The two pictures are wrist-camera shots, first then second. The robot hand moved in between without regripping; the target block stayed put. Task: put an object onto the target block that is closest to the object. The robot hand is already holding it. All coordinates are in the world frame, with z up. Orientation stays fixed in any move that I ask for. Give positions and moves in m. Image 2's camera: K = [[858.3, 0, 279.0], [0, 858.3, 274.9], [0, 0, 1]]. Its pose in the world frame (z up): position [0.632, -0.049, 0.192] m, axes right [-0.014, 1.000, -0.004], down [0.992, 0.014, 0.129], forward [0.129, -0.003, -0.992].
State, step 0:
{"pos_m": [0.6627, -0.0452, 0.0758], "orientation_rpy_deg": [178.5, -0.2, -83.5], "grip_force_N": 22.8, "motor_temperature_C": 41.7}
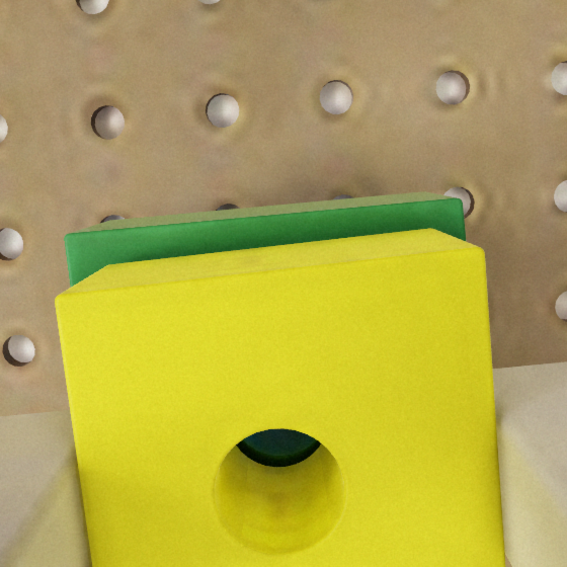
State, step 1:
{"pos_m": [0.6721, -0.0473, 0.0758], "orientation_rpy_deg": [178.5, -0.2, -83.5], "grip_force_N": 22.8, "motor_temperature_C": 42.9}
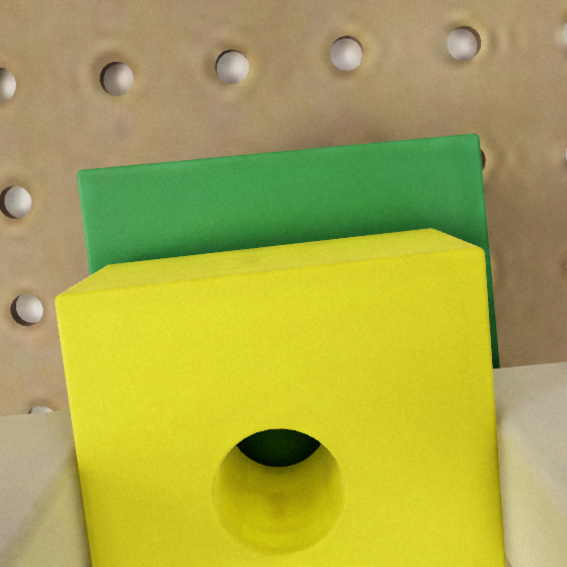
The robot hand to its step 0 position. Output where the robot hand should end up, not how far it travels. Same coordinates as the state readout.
[0.6627, -0.0452, 0.0758]
